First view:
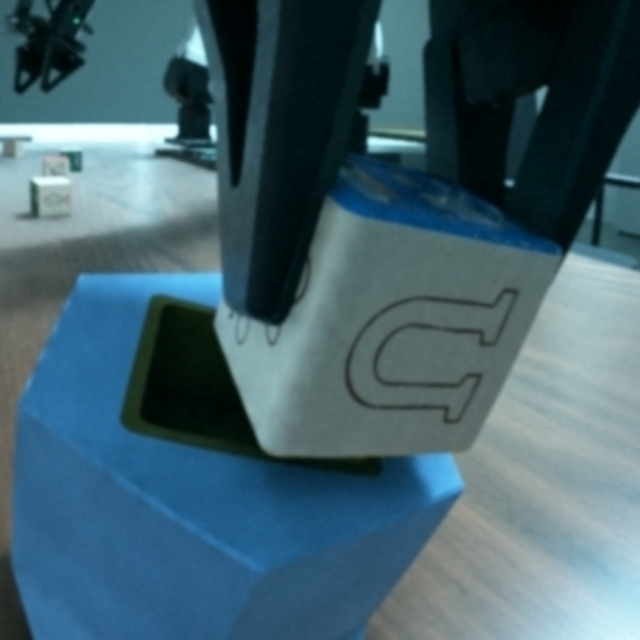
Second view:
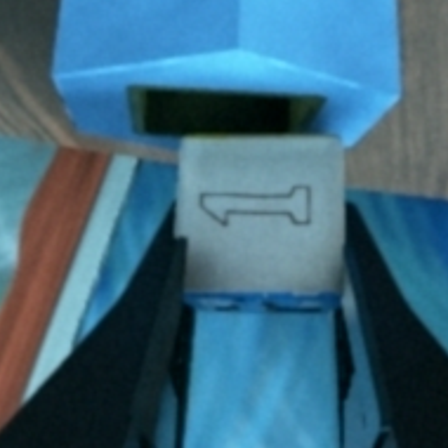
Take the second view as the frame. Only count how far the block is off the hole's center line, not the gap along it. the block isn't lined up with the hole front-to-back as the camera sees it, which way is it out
back, away from the camera
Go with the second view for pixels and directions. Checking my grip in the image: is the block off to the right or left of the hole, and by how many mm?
Right, 9.3 mm
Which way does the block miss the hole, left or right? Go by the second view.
right
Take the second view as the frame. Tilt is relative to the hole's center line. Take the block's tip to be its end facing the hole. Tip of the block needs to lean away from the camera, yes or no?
No
